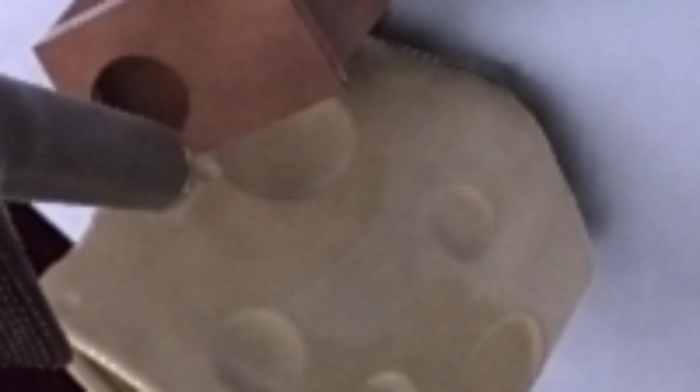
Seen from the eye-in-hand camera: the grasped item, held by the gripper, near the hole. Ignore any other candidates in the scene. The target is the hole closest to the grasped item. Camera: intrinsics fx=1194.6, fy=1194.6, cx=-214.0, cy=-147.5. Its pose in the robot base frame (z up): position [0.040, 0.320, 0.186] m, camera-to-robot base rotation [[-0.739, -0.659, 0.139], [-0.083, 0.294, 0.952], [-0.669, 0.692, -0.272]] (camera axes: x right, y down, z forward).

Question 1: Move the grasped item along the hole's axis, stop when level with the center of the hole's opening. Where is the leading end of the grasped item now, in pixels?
(159, 151)

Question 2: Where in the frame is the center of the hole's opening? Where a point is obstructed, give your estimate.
(140, 101)

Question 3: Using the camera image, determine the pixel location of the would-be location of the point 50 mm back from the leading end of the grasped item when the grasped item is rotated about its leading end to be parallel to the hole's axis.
(128, 248)

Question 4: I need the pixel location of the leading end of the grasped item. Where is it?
(154, 167)

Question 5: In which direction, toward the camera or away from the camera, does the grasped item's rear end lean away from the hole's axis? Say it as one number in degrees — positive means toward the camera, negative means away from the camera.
+12

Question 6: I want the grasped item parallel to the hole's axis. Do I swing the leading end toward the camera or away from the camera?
Toward

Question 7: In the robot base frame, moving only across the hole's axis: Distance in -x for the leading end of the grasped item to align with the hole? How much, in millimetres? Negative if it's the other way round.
-10.2

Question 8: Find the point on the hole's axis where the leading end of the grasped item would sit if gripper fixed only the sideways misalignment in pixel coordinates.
(133, 115)

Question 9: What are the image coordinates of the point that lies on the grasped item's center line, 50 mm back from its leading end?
(67, 153)

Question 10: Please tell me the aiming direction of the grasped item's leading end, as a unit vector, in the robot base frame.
[-0.47, 0.78, -0.41]

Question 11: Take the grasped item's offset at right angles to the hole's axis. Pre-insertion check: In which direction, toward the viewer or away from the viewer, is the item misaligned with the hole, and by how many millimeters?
Away from the viewer, 8.7 mm

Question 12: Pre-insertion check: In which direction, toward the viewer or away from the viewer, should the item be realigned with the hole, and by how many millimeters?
Toward the viewer, 8.7 mm

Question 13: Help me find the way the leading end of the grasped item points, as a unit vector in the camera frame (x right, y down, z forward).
[0.55, 0.26, 0.79]

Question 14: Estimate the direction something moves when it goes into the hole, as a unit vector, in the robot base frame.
[-0.13, 0.84, -0.53]

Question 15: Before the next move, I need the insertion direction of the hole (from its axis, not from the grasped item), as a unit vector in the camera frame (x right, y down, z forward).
[0.38, -0.03, 0.93]

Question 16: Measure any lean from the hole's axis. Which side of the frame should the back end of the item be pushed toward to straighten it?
Right

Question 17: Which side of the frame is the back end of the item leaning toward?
Left

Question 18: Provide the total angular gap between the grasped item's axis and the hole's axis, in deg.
21 deg
